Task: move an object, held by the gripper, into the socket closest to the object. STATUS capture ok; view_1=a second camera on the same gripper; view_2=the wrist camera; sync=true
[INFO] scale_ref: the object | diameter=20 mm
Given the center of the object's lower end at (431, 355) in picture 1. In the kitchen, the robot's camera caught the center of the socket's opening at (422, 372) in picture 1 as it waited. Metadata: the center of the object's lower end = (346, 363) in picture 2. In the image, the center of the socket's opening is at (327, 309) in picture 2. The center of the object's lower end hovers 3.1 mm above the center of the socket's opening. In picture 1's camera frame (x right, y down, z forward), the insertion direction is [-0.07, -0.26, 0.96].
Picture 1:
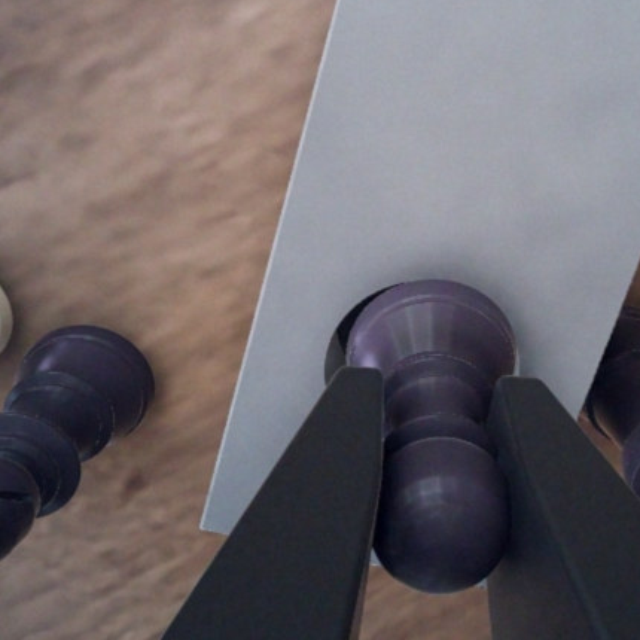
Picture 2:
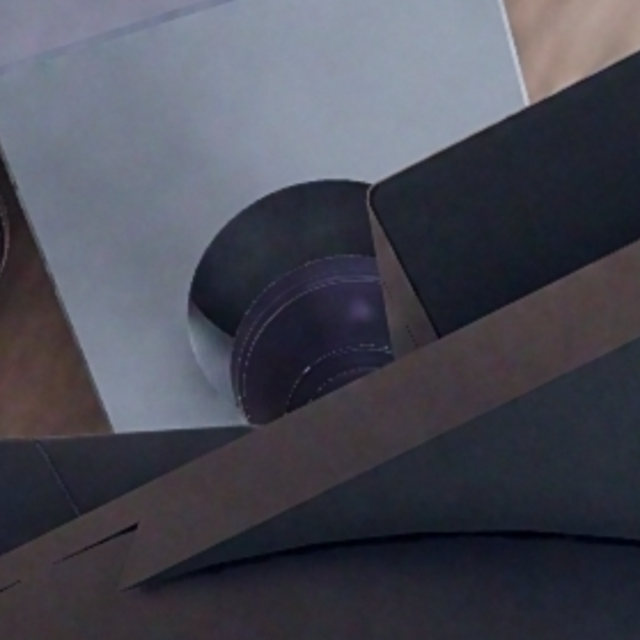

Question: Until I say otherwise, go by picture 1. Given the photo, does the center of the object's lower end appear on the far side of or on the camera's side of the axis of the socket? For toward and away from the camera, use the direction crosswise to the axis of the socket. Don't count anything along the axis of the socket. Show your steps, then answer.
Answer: Picture 1: leading end at (431, 355), socket at (422, 372)
Picture 2: leading end at (346, 363), socket at (327, 309)
Let g be the gap along the axis, d the offset away from picture 1's camera, and s the offset to the right in picture 1
s ≈ 1.2 mm
In picture 1 it looks -1.9 mm out along the axis: 0.47 g + 0.88 d - 0.01 s = -1.9
In picture 2 it looks 4.9 mm out along the axis: 0.45 g - 0.83 d + 0.31 s = 4.9
Solving: g = 3.1 mm, d = -3.8 mm
Answer: camera's side
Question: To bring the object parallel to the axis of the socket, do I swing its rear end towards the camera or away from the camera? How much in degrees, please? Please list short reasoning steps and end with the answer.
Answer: Leading end at (431, 355)
30 mm back along its center line: (442, 553)
If it were straight, that would be at (447, 532)
The difference has a component of 20.4 px away from the camera
At about 10.77 px/mm, that's 20.4 / 10.77 = 1.9 mm
Its rear end leans asin(1.9 / 30) = 4° that way, so its leading end points towards the camera
Answer: towards, 4°
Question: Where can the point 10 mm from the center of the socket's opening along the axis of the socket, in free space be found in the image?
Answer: (425, 415)
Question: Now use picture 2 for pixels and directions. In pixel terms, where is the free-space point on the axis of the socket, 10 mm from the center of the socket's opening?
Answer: (344, 361)
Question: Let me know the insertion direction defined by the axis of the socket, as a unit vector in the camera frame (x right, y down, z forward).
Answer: [-0.16, -0.43, 0.89]
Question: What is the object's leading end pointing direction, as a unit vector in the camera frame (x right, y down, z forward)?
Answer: [-0.13, -0.37, 0.92]
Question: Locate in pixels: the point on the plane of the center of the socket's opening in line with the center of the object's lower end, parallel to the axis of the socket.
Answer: (341, 347)
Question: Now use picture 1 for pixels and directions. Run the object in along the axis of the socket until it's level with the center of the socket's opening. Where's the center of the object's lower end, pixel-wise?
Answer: (430, 343)
